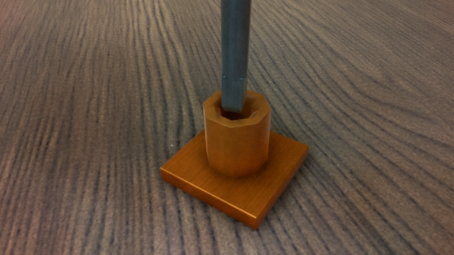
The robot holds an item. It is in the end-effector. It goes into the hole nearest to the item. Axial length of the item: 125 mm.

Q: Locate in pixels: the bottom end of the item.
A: (234, 107)

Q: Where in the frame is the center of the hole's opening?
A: (236, 105)

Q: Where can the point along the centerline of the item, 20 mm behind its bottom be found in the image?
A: (235, 61)

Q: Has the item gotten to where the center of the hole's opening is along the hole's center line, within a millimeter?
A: No

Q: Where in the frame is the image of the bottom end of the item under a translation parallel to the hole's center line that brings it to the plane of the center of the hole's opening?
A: (234, 114)

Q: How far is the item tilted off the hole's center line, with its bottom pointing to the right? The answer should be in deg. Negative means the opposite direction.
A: -1

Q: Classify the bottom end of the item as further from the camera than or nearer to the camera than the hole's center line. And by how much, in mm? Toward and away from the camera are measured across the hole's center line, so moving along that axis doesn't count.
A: 5.6 mm nearer
